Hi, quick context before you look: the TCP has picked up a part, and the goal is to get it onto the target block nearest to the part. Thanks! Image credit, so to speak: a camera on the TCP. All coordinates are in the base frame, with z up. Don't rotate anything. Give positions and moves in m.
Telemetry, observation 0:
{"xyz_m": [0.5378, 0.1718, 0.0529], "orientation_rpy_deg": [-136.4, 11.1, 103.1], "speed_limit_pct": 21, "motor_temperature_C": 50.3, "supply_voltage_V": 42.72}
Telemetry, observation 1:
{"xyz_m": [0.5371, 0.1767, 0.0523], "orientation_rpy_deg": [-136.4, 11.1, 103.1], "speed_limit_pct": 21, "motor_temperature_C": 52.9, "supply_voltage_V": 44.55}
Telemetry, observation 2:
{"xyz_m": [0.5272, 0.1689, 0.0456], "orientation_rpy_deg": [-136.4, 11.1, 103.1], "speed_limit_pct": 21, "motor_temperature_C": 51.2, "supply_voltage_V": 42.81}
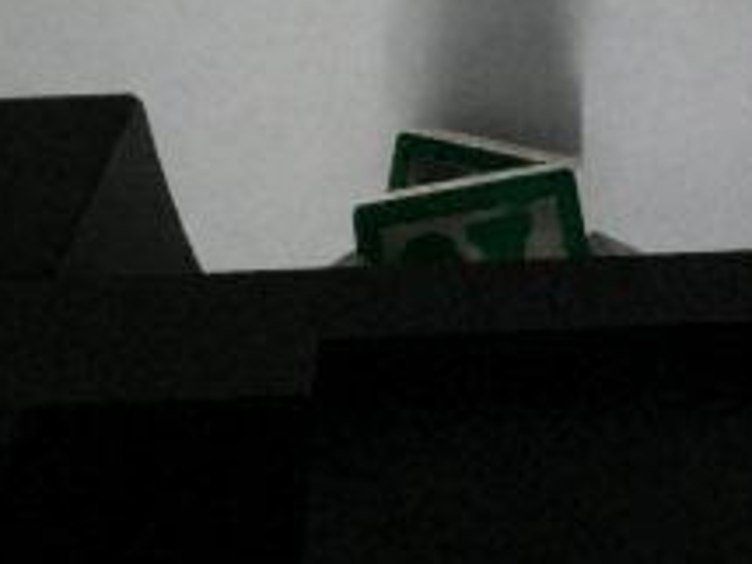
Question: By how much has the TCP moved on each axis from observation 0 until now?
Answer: [-0.0106, -0.0029, -0.0073]

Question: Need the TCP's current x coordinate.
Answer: 0.5272 m
